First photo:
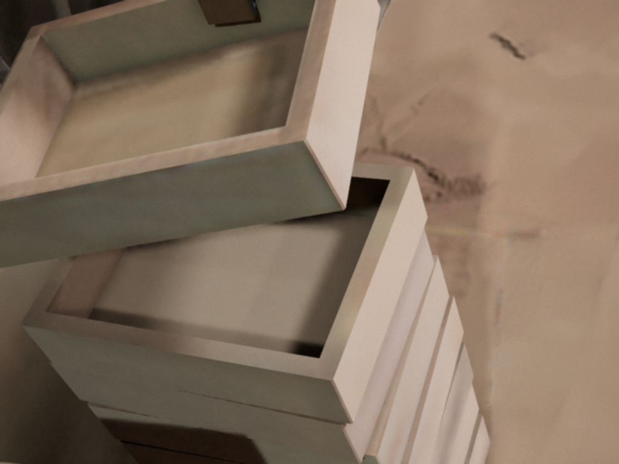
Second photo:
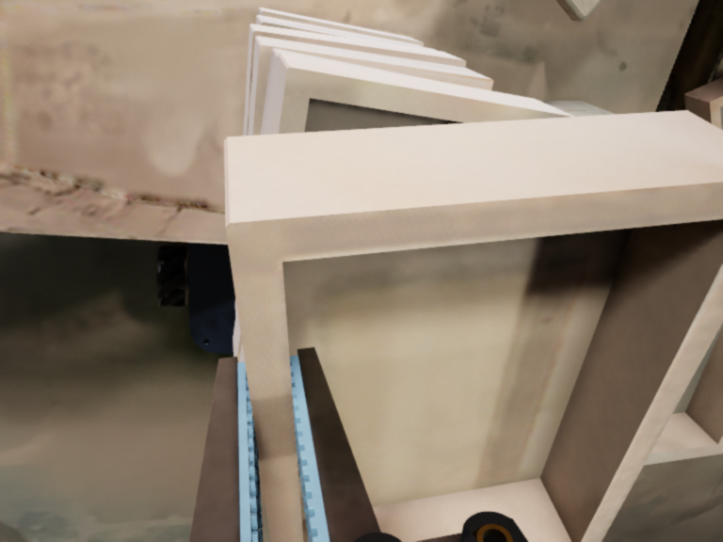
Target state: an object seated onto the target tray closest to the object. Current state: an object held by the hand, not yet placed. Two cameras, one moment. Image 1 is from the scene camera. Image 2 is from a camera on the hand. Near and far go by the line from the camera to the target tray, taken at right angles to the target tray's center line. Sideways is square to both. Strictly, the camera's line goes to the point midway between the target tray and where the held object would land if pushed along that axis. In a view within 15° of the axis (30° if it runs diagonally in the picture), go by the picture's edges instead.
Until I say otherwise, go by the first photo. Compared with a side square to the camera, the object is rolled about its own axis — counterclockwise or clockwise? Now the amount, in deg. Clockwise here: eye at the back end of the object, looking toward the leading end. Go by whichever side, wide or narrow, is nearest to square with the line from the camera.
35° clockwise
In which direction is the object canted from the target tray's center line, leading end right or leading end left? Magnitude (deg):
6° right
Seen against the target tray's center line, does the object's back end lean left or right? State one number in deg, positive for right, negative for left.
-6
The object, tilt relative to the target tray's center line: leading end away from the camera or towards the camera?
towards
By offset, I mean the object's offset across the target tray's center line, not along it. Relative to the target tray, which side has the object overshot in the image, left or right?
Right
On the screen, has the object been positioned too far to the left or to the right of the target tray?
It has been positioned too far to the right.
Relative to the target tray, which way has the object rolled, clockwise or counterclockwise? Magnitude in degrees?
12° counterclockwise
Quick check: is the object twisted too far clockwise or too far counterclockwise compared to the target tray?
counterclockwise
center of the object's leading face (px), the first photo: (188,137)
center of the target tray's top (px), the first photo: (216,246)
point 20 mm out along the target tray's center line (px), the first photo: (203,221)
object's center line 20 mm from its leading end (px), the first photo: (167,106)
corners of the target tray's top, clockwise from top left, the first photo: (128,143), (415,166), (332,381), (18,325)
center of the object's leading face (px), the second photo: (437,358)
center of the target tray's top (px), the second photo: (396,281)
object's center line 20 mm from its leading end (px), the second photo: (456,402)
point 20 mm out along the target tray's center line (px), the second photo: (409,303)
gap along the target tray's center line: 73 mm
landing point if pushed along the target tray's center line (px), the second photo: (385,264)
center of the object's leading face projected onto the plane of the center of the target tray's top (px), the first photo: (237,236)
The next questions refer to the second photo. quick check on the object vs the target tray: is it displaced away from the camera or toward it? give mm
toward the camera, 12 mm
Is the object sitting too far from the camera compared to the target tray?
No
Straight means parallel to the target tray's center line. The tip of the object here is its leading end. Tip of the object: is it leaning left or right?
Right.
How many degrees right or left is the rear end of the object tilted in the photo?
5° left.
